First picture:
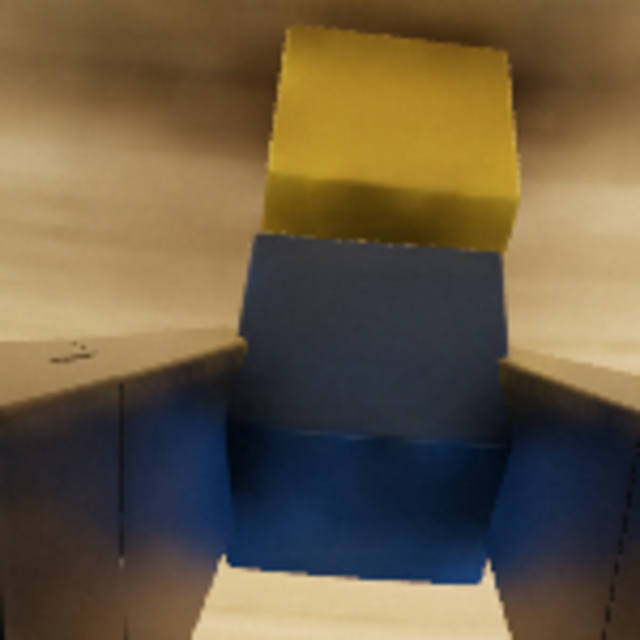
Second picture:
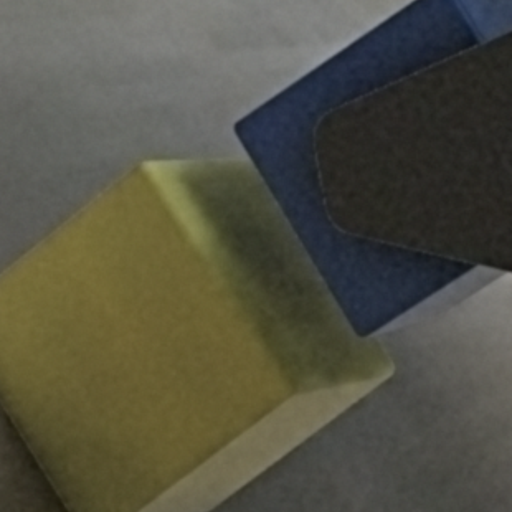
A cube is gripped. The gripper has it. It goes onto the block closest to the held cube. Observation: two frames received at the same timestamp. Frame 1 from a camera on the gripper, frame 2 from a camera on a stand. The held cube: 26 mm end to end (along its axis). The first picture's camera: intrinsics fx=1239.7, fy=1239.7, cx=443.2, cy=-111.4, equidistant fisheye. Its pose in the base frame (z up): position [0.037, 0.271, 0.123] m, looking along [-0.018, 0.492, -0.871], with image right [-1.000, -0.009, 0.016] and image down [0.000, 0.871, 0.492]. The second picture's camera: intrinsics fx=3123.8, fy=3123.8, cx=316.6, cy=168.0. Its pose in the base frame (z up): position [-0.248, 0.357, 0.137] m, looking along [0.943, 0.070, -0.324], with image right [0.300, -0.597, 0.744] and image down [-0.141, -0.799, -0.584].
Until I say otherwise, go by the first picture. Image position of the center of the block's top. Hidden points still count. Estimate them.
(378, 272)
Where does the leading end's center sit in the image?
(370, 321)
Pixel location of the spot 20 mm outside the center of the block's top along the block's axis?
(374, 415)
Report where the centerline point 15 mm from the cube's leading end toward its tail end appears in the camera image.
(365, 427)
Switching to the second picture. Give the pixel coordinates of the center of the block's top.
(276, 266)
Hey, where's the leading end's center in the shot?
(337, 224)
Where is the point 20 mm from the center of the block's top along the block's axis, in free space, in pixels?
(428, 148)
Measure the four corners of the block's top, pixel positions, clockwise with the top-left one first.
(141, 155), (258, 152), (402, 370), (296, 391)
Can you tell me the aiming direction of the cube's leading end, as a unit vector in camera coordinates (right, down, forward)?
[-0.79, 0.53, 0.32]
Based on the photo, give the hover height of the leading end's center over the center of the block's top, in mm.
8 mm
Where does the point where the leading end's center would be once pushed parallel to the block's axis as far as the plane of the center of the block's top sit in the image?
(280, 268)
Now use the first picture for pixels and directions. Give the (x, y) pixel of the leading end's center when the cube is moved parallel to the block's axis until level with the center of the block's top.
(372, 270)
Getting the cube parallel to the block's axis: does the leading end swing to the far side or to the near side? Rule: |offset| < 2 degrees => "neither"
near side
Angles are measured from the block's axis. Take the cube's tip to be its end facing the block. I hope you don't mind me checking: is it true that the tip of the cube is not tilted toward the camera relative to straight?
Yes
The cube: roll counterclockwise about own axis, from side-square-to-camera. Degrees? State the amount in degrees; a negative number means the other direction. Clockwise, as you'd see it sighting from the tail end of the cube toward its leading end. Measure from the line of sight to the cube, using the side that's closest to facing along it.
-2
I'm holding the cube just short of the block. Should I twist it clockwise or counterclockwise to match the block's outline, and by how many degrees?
Clockwise, 3 degrees.
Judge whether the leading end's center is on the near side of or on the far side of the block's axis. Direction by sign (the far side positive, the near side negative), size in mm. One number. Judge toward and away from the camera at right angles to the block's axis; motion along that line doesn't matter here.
0
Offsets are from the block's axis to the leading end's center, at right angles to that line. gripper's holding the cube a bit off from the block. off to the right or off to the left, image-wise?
to the left
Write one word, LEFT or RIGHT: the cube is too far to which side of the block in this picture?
LEFT
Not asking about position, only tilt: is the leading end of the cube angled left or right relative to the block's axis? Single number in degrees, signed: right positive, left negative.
1
